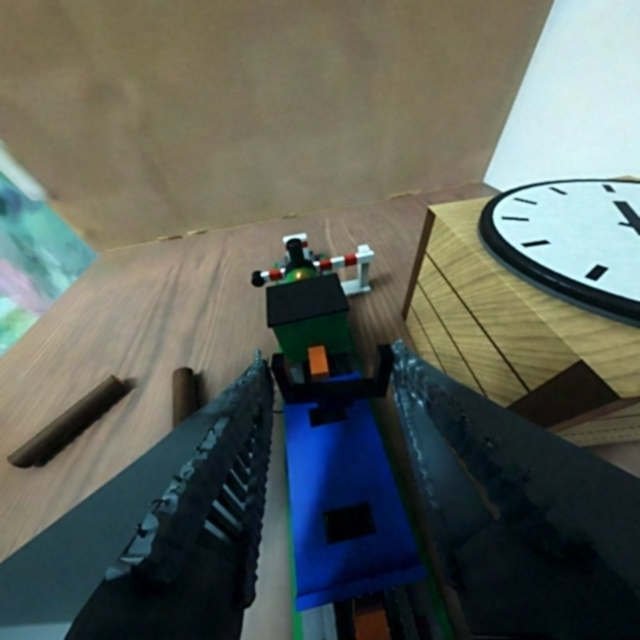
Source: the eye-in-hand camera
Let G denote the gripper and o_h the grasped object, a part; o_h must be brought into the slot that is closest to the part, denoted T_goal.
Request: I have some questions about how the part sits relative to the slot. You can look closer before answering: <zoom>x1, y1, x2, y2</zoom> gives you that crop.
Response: <zoom>290, 330, 400, 440</zoom>
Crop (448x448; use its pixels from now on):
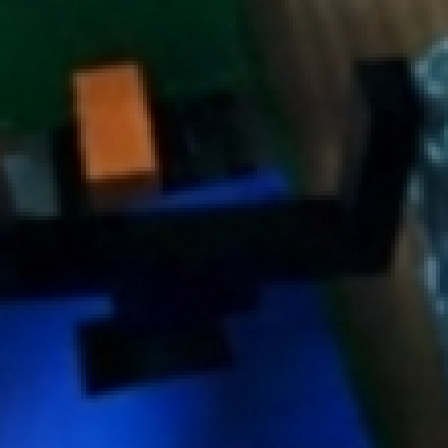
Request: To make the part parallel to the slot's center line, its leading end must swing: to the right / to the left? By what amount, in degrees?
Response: 3 degrees right
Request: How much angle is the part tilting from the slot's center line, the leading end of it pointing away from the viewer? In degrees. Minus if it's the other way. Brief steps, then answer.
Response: Leading end at (185, 297)
30 mm back along its center line: (174, 172)
If it were straight, that would be at (170, 204)
The difference has a component of 31.5 px away from the viewer
At about 7.92 px/mm, that's 31.5 / 7.92 = 4.0 mm
Its rear end leans asin(4.0 / 30) = 8° that way, so its leading end points toward the viewer
So: -8
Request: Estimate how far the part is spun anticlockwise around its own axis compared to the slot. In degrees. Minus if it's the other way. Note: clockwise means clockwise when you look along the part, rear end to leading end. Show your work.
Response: Across its leading end, its midline runs from (117, 302) to (254, 291)
Matched to the slot, that would run from (118, 311) to (252, 283)
So it's rolled about 8° clockwise
So: -8
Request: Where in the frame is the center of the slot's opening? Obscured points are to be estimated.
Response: (152, 343)
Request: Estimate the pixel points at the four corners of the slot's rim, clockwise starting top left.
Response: (80, 327), (211, 297), (226, 359), (89, 391)
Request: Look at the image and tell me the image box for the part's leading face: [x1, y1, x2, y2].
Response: [116, 267, 258, 327]
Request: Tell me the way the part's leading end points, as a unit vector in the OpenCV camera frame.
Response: [0.09, 0.75, 0.66]
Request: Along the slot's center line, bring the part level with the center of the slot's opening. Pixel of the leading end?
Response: (193, 341)
